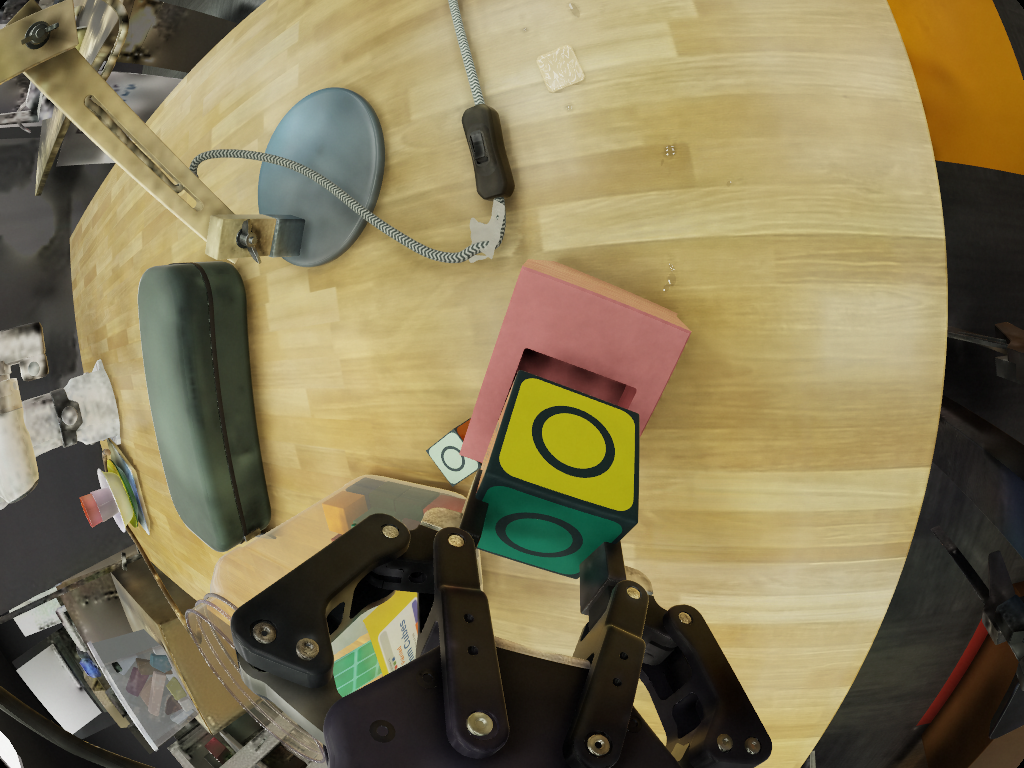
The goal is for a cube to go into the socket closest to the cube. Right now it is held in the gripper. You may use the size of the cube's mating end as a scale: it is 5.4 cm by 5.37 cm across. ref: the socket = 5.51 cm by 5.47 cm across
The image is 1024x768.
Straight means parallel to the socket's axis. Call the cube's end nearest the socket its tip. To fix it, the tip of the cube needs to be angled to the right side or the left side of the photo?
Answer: It needs to be angled to the left side.

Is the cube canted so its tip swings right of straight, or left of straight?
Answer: Right

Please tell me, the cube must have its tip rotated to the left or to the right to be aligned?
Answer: To the left.

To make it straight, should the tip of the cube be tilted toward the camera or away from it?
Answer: The tip should be tilted 17° away from the camera.

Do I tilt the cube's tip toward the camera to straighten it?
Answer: No.

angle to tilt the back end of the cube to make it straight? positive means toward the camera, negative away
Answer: +17°
